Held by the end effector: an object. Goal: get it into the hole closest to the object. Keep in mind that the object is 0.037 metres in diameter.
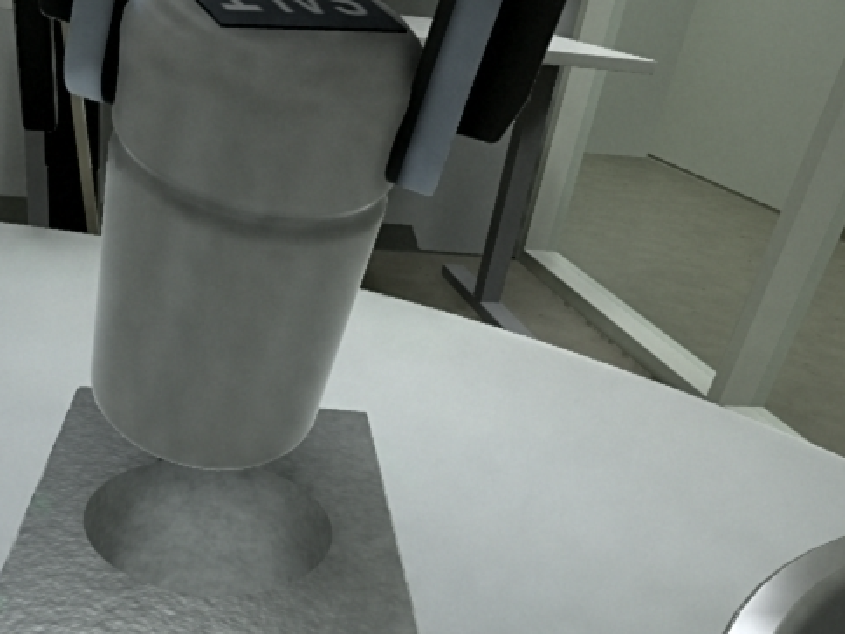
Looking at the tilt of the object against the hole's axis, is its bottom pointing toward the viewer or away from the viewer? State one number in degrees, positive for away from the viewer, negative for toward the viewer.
15
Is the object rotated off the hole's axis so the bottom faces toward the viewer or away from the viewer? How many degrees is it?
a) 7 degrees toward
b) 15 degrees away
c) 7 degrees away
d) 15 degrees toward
b
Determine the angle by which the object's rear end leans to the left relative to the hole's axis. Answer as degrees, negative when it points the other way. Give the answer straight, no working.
-6
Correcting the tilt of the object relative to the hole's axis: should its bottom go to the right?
Yes
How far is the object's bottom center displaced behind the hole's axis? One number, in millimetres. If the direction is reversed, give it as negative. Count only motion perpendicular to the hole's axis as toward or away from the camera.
16.2
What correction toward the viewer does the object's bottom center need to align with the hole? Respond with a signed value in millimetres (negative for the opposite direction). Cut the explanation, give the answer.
16.2
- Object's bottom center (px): (203, 396)
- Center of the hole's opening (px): (209, 519)
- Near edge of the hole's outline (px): (204, 595)
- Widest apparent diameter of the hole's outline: 250 px
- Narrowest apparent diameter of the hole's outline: 135 px
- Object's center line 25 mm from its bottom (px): (230, 264)
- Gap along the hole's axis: 13.3 mm
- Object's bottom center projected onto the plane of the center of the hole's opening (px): (198, 466)
